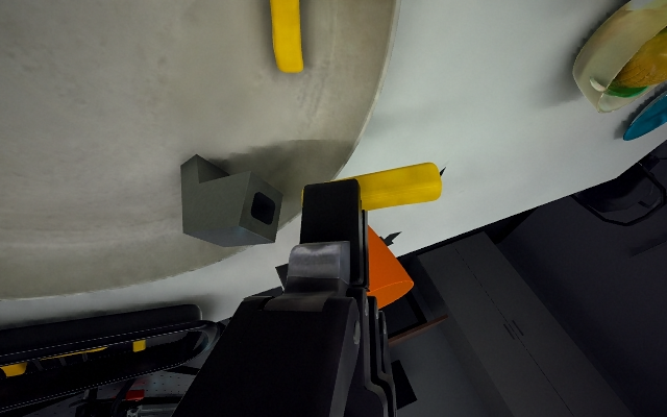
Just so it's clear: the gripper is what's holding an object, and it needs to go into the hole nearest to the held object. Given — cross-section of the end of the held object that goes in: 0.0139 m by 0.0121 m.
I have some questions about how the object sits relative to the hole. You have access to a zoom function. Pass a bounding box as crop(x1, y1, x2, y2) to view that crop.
crop(200, 90, 410, 300)
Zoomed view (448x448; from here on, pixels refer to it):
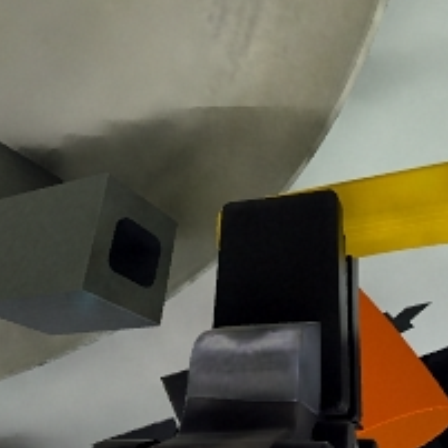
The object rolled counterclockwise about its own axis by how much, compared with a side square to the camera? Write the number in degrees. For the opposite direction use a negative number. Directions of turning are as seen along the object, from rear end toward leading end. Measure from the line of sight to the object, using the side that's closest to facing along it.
-30
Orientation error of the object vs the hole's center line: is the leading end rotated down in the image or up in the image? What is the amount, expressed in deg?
0°
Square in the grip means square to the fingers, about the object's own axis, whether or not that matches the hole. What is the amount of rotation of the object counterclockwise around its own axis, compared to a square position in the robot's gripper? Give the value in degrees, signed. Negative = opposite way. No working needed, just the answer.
-1
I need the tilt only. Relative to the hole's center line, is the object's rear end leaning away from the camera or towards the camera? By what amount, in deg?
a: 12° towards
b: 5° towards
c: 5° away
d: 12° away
d
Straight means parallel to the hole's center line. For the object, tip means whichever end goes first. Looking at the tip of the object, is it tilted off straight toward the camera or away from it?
Toward
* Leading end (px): (223, 242)
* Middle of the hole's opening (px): (136, 253)
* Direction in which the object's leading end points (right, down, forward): [-0.96, 0.15, 0.24]
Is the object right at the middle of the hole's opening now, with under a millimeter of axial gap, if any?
No
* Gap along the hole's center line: 22 mm
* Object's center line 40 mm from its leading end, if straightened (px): (427, 209)
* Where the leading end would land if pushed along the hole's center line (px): (137, 255)
